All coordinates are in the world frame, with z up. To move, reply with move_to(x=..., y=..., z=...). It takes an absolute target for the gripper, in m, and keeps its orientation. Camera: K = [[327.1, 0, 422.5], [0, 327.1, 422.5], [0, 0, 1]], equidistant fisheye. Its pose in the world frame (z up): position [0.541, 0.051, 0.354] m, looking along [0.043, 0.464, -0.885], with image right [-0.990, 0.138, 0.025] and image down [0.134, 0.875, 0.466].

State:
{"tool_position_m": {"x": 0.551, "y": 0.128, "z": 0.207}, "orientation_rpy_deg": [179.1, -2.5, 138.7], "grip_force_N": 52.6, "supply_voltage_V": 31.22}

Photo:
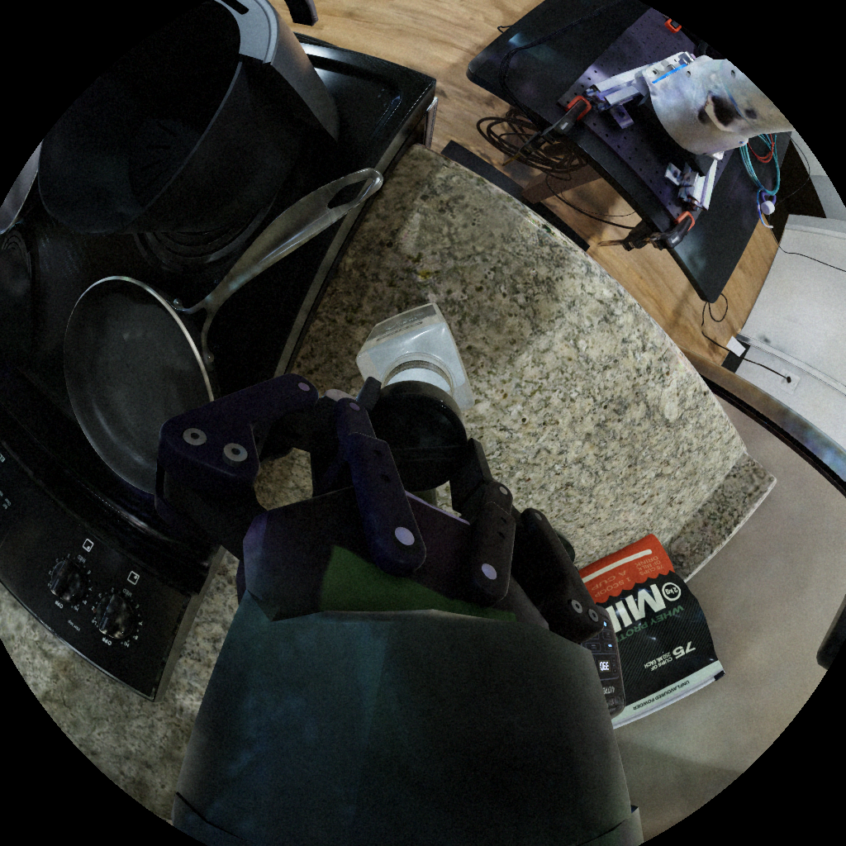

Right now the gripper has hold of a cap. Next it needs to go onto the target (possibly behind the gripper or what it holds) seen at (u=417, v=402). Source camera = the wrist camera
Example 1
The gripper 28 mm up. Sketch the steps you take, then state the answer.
Now at {"x": 0.551, "y": 0.128, "z": 0.207}
Move by {"x": 0.000, "y": 0.000, "z": 0.028}
x: 0.551 + 0.000 = 0.551
y: 0.128 + 0.000 = 0.128
z: 0.207 + 0.028 = 0.235
Answer: move_to(x=0.551, y=0.128, z=0.235)
